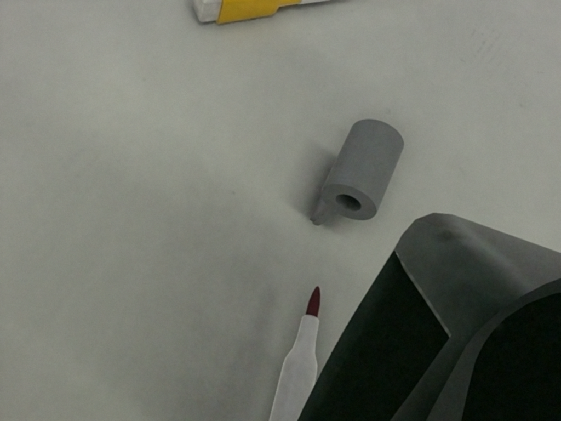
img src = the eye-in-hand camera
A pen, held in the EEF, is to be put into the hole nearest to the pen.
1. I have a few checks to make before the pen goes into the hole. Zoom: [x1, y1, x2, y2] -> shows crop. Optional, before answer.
[180, 80, 490, 390]
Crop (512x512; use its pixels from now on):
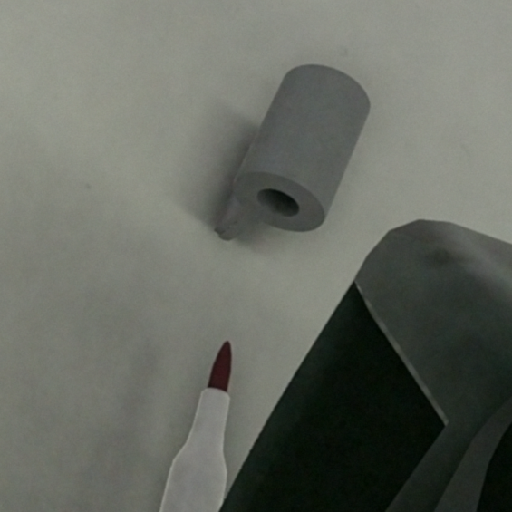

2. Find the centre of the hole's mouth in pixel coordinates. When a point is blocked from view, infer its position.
(278, 202)

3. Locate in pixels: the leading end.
(227, 340)

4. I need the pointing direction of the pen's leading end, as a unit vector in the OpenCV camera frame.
[0.24, -0.85, 0.46]

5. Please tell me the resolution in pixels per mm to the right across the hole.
5.5

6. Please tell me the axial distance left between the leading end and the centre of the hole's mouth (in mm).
28.5 mm

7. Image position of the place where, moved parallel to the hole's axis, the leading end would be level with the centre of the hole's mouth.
(287, 205)

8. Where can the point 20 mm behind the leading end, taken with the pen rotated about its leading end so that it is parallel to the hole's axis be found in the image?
(179, 450)

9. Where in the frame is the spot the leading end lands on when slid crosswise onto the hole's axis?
(218, 337)

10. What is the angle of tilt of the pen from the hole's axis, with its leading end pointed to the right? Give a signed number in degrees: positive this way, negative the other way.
-11

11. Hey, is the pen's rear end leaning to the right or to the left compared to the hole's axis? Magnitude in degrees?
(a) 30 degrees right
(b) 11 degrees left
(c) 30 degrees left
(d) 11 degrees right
d

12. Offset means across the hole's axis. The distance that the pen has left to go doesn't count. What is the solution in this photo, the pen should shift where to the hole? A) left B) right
A

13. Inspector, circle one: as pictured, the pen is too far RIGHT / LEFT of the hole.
Right

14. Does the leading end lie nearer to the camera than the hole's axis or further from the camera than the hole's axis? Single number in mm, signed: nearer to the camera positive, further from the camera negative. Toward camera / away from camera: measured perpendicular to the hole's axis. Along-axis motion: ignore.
0.3
